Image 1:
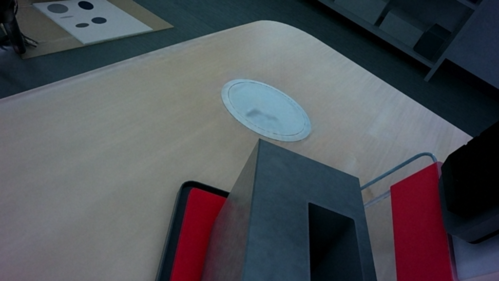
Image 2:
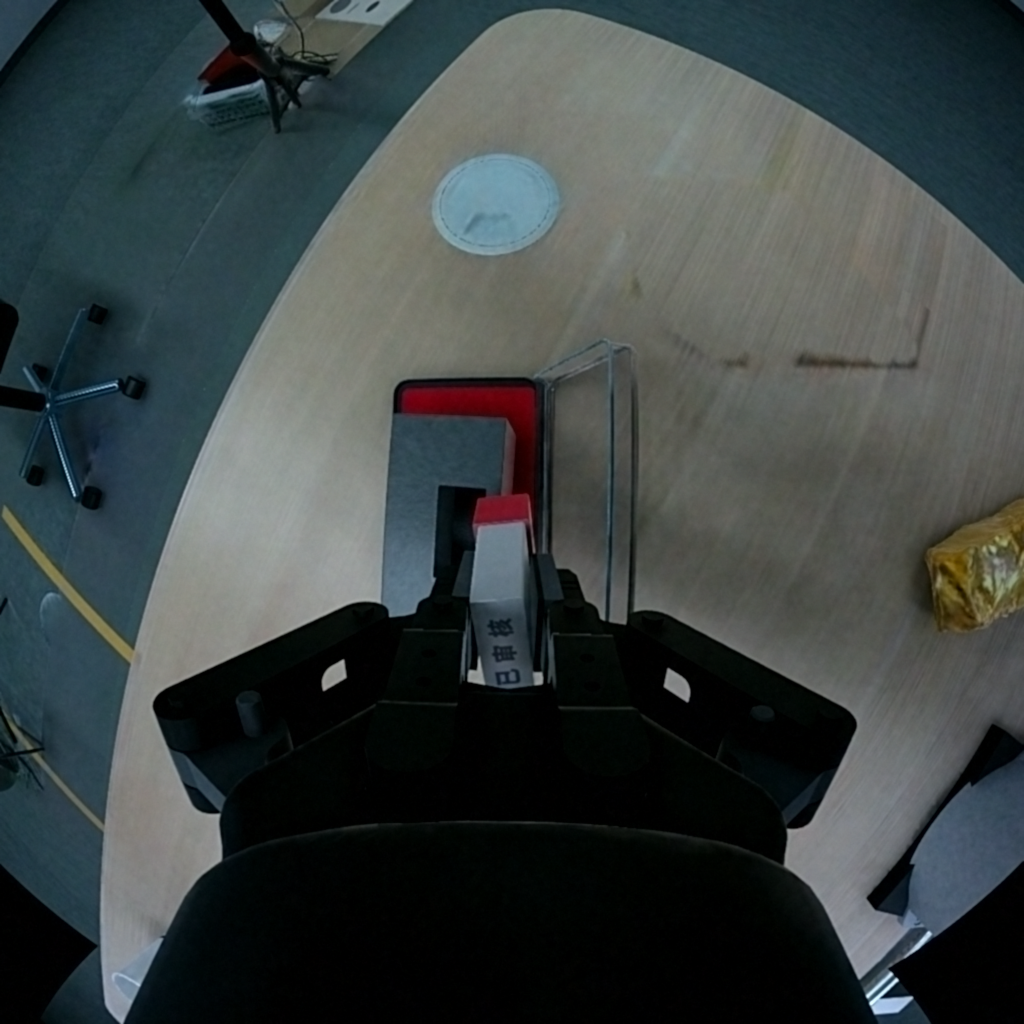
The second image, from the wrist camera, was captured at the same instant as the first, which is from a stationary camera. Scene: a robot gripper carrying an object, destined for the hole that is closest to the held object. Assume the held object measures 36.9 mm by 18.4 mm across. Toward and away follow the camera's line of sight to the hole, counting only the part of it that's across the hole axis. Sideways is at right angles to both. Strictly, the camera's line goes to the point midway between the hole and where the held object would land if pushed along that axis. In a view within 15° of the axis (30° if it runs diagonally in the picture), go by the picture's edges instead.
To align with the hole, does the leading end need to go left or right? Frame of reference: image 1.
Left
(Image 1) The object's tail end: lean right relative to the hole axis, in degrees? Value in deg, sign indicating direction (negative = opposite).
+16.7
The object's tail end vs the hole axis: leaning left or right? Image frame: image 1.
Right
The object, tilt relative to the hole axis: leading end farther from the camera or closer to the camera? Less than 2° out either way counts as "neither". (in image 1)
Farther
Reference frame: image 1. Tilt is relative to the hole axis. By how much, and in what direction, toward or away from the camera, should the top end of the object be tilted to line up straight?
15.7° away from the camera
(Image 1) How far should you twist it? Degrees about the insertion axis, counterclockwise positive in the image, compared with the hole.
-9.4
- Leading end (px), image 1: (415, 242)
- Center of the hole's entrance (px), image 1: (334, 249)
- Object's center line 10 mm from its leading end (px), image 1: (438, 234)
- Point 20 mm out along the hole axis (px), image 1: (365, 211)
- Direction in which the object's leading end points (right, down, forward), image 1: [-0.40, 0.43, 0.81]
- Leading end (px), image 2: (508, 541)
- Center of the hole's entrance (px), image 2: (459, 533)
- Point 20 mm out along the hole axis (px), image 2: (449, 537)
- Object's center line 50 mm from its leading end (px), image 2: (505, 621)
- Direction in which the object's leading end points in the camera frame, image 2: [0.01, -0.40, 0.91]
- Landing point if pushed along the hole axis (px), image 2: (512, 538)
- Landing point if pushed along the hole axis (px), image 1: (389, 269)
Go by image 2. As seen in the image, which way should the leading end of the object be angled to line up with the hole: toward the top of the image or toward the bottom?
bottom
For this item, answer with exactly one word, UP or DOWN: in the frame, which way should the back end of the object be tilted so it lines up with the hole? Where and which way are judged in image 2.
UP
